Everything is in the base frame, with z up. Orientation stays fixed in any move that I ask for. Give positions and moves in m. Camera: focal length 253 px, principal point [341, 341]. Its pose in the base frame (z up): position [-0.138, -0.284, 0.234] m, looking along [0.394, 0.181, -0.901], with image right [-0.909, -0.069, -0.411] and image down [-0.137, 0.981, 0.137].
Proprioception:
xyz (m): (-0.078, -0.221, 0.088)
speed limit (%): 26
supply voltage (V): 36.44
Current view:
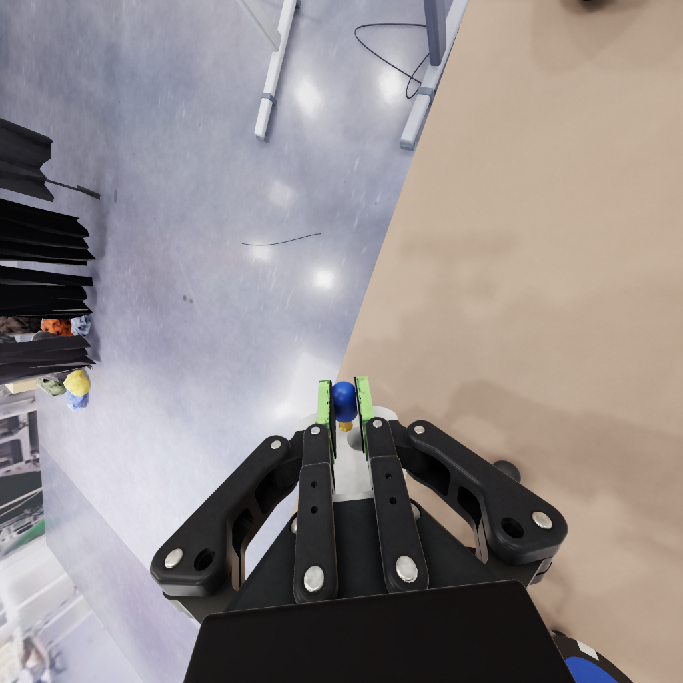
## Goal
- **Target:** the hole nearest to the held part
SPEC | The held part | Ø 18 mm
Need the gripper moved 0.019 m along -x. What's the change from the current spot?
(-0.019, 0.000, 0.000)
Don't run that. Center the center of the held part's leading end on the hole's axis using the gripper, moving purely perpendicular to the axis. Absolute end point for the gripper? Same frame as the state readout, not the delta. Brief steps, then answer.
Now at (-0.078, -0.221, 0.088)
Move by (-0.010, 0.000, -0.003)
x: -0.078 - 0.010 = -0.088
y: -0.221 + 0.000 = -0.221
z: 0.088 - 0.003 = 0.085
=> (-0.088, -0.221, 0.085)
